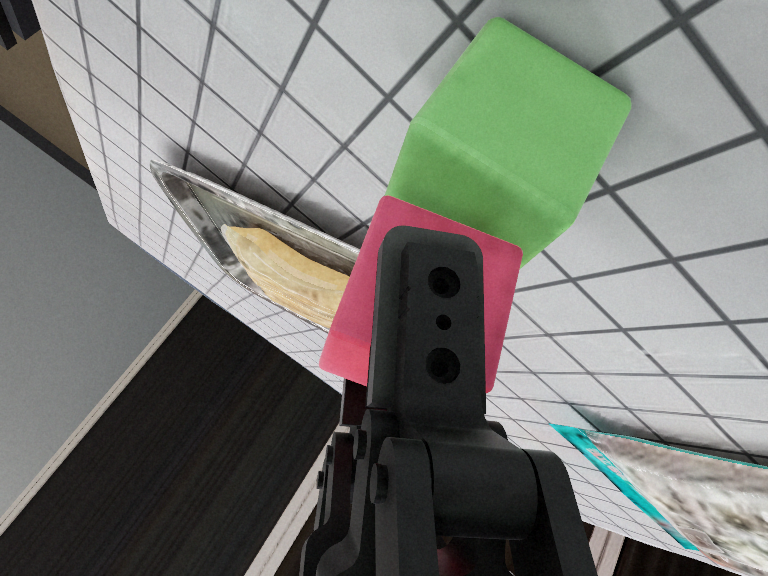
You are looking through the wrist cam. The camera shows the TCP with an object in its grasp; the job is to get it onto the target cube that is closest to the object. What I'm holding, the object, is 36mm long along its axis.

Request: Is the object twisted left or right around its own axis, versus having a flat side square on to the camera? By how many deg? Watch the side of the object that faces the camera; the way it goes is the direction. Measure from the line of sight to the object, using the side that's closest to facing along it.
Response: 8.6° right
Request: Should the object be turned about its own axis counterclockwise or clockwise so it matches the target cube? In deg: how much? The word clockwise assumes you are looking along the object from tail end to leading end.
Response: 0.1° counterclockwise
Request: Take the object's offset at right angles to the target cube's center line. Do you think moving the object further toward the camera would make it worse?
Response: Yes
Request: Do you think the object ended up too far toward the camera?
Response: Yes
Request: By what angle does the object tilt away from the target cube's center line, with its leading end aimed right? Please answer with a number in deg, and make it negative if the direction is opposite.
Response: -13.0
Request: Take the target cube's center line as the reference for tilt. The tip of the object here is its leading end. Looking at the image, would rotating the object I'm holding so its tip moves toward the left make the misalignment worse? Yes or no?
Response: Yes
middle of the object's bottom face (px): (433, 251)
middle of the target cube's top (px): (458, 220)
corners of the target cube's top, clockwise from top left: (409, 126), (570, 227), (493, 290), (377, 216)
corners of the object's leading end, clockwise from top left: (383, 189), (526, 246), (472, 298), (360, 254)
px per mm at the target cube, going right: 3.4
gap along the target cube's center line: 16.8 mm
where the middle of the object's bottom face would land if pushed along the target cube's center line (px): (462, 206)
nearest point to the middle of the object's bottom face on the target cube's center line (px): (431, 264)
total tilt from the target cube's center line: 13.1°
